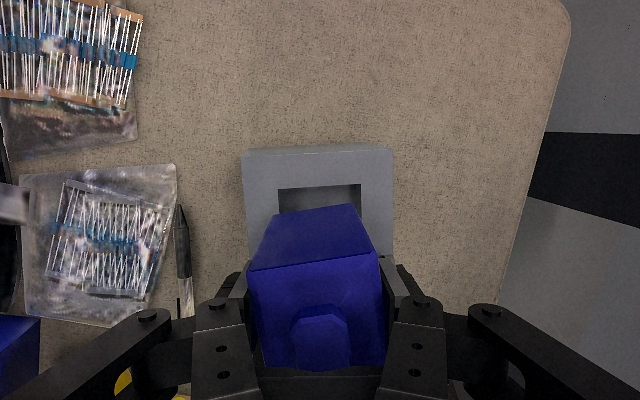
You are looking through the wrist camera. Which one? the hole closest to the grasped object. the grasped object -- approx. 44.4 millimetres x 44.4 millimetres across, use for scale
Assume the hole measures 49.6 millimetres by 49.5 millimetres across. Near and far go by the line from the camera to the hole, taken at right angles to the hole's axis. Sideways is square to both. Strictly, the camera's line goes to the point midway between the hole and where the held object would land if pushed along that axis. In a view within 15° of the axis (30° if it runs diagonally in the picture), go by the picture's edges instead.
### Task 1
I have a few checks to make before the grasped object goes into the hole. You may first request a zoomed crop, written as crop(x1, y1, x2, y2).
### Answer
crop(180, 140, 430, 390)
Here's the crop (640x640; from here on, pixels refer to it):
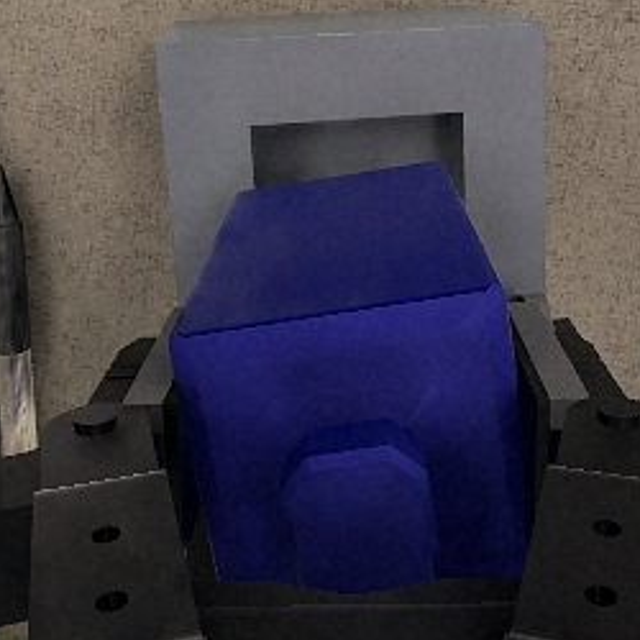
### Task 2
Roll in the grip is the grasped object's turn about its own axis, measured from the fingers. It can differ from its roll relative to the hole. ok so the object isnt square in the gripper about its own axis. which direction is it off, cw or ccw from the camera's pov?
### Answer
ccw
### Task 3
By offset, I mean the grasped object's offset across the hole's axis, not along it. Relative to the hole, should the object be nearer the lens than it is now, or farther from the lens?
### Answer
Nearer
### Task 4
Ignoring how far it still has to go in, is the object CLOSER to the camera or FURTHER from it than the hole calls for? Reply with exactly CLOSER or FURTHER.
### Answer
FURTHER
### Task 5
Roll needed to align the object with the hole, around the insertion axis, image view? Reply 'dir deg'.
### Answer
cw 6
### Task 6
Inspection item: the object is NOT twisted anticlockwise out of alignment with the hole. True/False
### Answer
False
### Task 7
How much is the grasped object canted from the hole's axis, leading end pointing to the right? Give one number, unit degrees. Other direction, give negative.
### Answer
6
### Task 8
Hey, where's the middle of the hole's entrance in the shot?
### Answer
[362, 222]
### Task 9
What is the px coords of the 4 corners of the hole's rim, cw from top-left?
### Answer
[248, 125], [463, 110], [468, 312], [263, 331]
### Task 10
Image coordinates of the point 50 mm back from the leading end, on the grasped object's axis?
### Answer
[358, 376]
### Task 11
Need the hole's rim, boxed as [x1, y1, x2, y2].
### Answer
[248, 110, 468, 331]
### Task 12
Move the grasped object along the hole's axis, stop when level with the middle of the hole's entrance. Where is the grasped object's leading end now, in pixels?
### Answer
[344, 246]
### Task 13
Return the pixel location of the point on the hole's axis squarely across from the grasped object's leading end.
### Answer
[374, 248]
